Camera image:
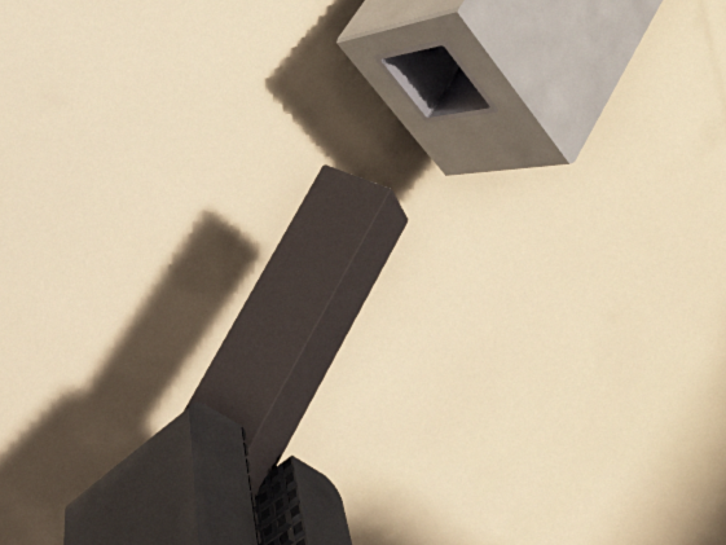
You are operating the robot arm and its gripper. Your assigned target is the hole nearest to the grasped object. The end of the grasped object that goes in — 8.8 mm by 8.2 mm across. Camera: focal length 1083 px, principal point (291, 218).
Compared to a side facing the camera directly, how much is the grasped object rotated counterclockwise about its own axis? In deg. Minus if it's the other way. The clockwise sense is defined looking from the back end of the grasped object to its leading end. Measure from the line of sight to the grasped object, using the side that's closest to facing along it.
28
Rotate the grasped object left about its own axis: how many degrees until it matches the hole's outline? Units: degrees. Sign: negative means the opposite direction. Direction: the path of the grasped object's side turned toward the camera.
29
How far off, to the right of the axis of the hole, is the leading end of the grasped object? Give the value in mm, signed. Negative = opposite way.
0.2
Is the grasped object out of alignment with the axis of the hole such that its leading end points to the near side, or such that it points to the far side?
Near side
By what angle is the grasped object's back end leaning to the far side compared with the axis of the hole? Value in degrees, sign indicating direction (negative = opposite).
11
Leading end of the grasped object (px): (367, 191)
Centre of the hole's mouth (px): (434, 83)
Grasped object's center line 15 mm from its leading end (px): (300, 309)
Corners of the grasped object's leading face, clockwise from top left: (323, 162), (392, 187), (410, 219), (344, 194)
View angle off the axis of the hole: 55°
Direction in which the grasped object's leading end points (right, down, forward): [0.49, -0.84, 0.24]
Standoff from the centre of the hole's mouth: 16.8 mm
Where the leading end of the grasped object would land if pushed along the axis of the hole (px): (436, 83)
